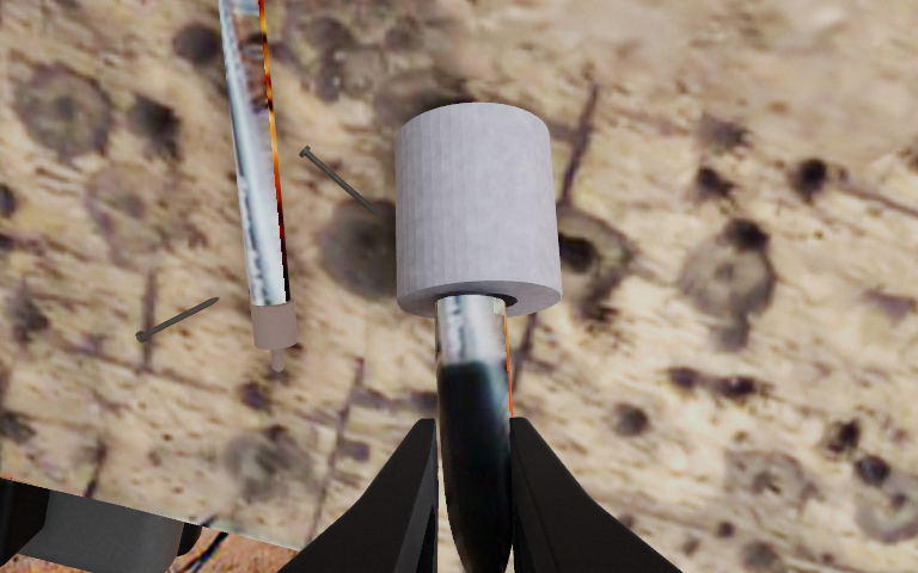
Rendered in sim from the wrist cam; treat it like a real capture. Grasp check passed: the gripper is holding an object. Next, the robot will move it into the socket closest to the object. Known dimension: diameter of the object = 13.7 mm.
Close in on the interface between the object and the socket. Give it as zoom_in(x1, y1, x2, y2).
zoom_in(250, 153, 670, 573)
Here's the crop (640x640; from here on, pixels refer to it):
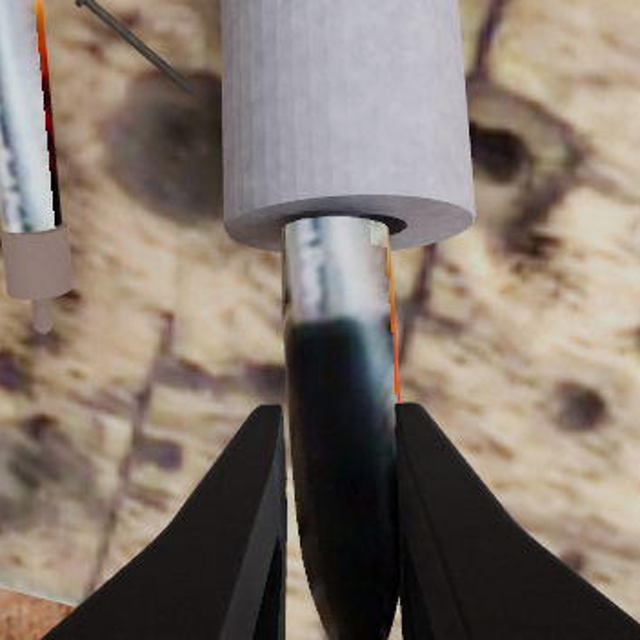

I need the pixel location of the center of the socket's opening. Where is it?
(349, 228)

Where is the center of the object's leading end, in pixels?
(335, 227)

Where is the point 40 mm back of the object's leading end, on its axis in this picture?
(348, 568)

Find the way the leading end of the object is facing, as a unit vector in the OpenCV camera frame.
[-0.03, -0.97, 0.25]

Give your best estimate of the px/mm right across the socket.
7.7

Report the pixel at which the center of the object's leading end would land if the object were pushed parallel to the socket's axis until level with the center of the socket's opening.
(334, 219)

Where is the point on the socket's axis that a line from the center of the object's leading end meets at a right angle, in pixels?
(350, 235)

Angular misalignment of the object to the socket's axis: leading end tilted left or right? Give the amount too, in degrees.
right, 0.3 deg

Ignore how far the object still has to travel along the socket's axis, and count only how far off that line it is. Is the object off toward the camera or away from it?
toward

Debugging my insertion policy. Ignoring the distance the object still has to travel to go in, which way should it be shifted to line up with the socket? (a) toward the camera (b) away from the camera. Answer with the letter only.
b
